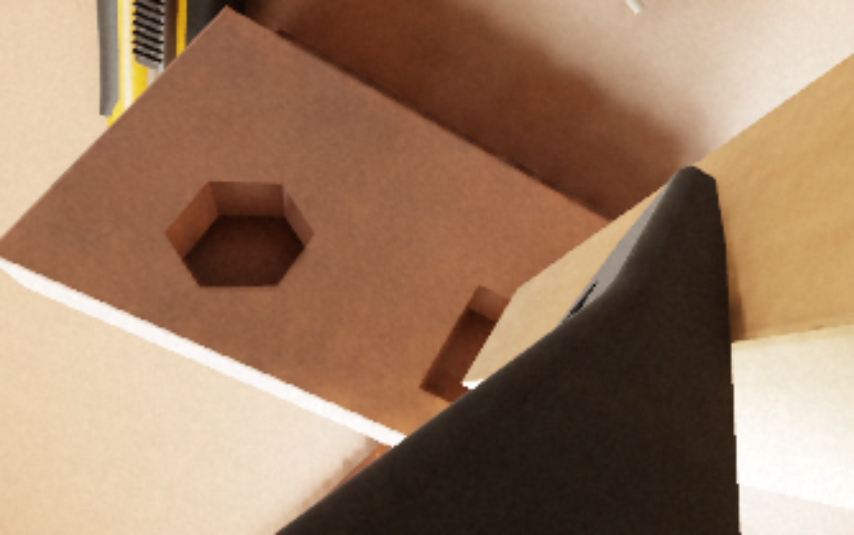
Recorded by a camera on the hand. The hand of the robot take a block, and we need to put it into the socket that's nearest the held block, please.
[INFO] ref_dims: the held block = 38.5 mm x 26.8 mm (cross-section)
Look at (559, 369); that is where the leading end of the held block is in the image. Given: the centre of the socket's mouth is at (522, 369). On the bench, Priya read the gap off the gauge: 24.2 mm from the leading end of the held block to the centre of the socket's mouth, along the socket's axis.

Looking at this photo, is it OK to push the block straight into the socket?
No. Tilt the block's tail end 7° up in the image, pivoting on its leading end. Shift the block 0.0044 m left and 0.0033 m up in the image. Then slide it straight in.
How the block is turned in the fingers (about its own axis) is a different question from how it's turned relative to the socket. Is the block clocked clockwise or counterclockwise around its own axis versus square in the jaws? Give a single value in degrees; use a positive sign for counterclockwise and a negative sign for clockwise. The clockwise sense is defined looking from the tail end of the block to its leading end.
-1
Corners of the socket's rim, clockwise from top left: (479, 283), (613, 352), (565, 456), (417, 387)
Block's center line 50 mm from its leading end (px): (612, 361)
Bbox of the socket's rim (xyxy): [417, 283, 613, 456]
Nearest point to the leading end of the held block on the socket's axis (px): (543, 355)
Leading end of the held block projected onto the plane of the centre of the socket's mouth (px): (536, 382)
